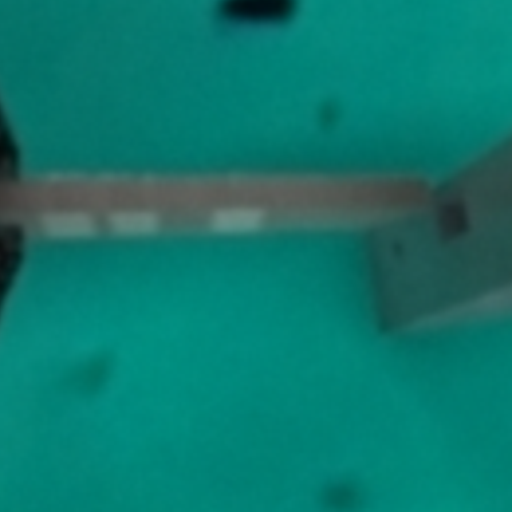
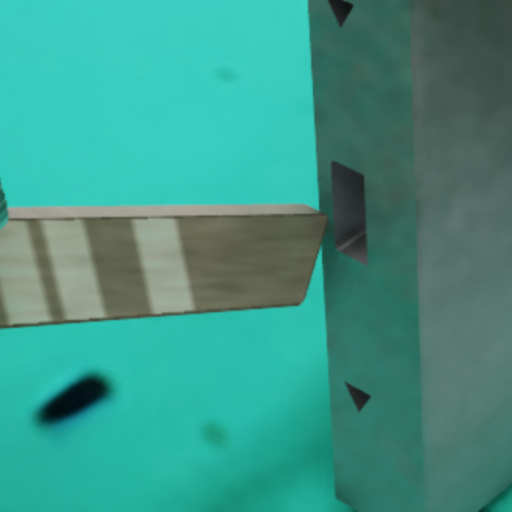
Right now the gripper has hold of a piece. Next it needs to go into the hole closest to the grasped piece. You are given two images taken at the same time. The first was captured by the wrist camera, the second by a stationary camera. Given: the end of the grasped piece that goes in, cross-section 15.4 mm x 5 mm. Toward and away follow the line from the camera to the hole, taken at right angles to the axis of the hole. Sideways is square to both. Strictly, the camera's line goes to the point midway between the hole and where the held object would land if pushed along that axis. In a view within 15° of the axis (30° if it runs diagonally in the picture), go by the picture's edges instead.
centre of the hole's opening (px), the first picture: (451, 218)
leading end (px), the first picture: (404, 201)
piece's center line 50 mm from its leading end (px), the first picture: (147, 205)
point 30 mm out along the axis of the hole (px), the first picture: (267, 245)
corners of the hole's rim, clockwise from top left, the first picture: (434, 206), (462, 188), (470, 230), (441, 246)
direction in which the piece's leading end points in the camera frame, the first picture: [0.72, -0.05, 0.70]
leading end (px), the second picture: (305, 253)
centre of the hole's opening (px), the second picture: (349, 212)
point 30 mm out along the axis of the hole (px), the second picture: (211, 309)
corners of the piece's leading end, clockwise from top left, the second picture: (306, 201), (330, 213), (304, 305), (281, 293)
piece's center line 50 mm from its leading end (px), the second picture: (74, 262)
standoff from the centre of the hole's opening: 5.3 mm
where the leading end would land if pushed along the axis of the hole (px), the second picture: (328, 237)
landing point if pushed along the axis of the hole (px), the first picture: (435, 197)
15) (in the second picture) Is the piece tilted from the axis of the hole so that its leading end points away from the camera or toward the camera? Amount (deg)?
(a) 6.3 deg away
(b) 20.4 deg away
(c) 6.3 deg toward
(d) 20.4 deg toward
b
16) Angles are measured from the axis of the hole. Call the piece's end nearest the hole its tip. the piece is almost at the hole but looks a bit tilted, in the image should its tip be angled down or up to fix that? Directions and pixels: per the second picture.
its tip should be angled up.
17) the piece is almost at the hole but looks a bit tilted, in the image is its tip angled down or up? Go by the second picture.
its tip is angled down.
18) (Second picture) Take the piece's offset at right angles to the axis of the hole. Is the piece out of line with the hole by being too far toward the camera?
No
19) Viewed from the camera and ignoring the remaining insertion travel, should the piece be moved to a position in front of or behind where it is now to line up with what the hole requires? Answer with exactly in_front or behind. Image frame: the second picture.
in_front
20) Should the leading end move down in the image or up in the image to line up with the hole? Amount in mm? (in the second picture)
up, 1.3 mm
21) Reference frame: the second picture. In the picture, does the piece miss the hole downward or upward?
It misses downward in the picture.
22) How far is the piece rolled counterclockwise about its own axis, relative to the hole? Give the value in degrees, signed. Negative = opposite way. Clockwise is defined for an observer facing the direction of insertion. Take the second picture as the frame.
2.0
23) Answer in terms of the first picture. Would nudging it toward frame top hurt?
Yes
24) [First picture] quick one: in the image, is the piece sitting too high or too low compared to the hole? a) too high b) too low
a
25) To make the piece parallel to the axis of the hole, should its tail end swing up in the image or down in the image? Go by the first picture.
down
